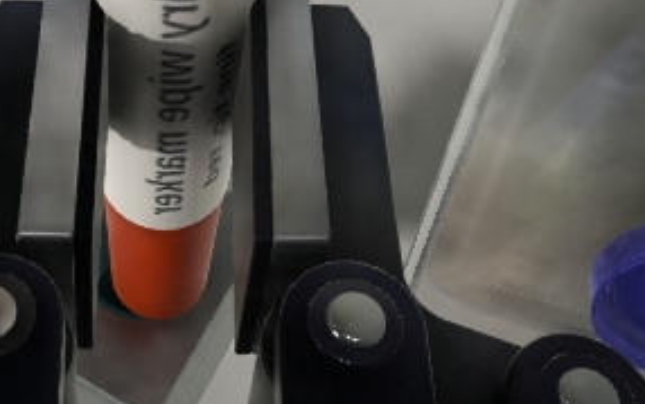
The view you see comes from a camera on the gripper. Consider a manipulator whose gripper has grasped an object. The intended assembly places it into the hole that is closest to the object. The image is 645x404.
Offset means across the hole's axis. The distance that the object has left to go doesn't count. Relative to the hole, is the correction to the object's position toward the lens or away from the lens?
Away from the lens
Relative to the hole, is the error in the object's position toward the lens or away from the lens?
Toward the lens
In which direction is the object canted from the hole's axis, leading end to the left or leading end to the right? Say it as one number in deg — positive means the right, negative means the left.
0
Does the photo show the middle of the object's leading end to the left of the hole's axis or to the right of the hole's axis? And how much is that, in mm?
2.8 mm right
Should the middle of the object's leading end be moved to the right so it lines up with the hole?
no
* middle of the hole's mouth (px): (143,258)
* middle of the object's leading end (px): (159,274)
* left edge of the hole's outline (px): (86,257)
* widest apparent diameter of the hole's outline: 113 px
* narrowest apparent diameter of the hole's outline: 106 px
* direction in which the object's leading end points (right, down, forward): [-0.06, 0.61, 0.79]
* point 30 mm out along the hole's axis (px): (145,173)
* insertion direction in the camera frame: [-0.06, 0.61, 0.79]
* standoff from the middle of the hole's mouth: 1.6 mm
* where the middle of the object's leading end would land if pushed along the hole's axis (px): (159,278)
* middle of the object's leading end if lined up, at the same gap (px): (143,254)
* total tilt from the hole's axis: 0°
